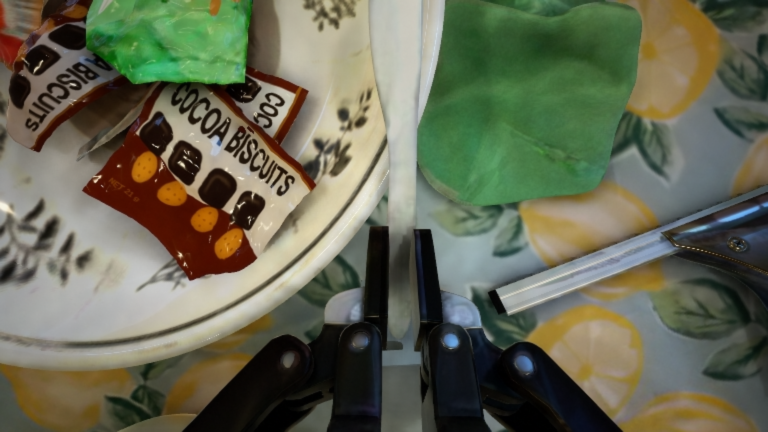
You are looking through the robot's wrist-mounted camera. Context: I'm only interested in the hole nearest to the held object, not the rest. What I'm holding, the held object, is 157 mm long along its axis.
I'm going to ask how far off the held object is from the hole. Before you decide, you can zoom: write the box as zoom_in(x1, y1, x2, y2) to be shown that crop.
zoom_in(350, 250, 470, 370)
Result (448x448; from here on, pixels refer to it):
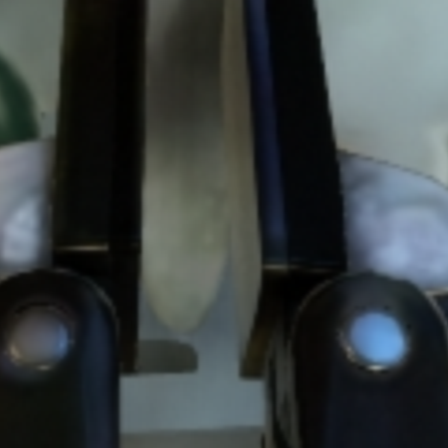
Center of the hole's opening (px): [132, 357]
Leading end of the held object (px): [184, 331]
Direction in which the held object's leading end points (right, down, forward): [0.02, 0.92, 0.38]
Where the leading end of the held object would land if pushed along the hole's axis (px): [184, 333]
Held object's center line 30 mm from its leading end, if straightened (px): [166, 143]
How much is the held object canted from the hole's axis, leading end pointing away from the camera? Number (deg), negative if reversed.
-9.2
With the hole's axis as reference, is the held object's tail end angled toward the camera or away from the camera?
Away
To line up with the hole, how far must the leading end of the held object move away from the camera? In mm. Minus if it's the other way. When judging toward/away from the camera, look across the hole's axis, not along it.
-3
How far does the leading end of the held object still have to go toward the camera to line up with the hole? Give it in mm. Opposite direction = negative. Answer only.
3
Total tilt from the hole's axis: 10.3°
